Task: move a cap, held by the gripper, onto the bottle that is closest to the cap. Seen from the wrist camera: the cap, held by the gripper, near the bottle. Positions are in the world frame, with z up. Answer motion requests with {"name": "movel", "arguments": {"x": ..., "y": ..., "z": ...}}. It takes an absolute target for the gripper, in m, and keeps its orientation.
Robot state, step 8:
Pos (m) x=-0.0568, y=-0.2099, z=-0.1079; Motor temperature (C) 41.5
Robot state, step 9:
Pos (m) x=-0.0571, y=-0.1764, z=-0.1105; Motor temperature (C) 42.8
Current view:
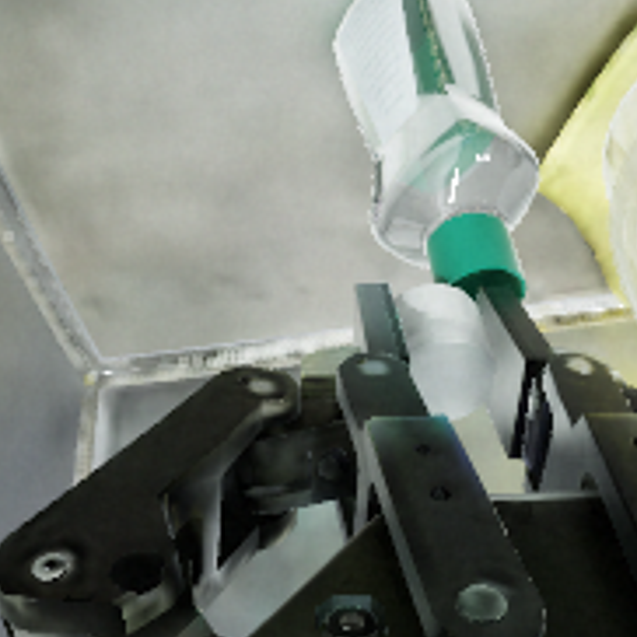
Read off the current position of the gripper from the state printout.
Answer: x=-0.0571, y=-0.1764, z=-0.1105
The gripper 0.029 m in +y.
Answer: {"name": "movel", "arguments": {"x": -0.0571, "y": -0.1474, "z": -0.1105}}
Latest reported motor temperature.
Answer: 42.8 C
